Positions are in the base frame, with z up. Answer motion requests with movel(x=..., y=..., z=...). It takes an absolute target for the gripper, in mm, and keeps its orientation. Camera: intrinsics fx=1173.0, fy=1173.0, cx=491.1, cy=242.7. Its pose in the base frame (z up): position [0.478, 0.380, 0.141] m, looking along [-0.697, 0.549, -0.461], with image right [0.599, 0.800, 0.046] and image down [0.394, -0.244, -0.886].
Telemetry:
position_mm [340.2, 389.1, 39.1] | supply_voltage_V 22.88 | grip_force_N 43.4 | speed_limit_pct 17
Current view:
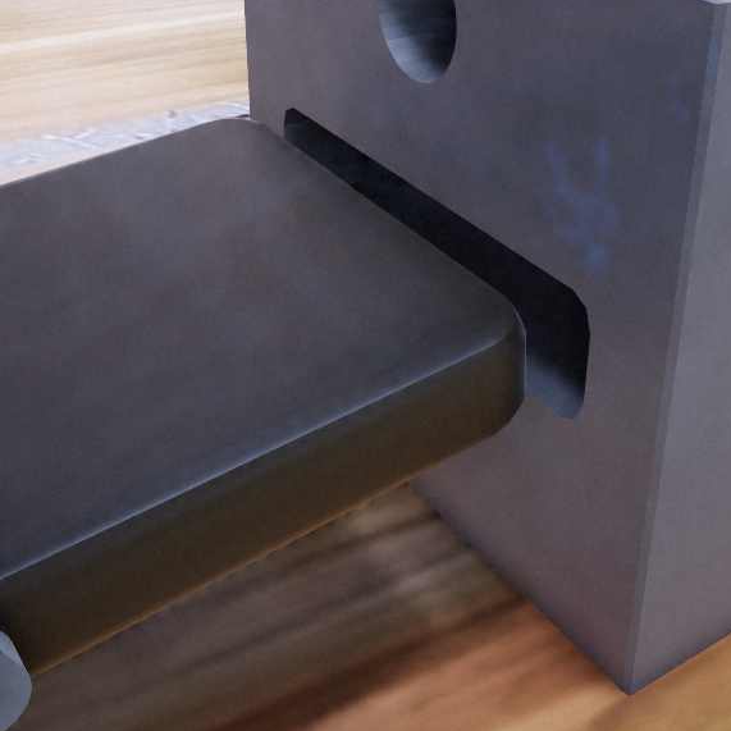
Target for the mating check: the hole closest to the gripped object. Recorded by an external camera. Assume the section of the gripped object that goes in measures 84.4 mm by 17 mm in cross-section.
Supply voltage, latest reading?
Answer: 22.88 V
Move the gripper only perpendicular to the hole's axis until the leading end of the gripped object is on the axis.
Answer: movel(x=334.1, y=389.1, z=32.6)
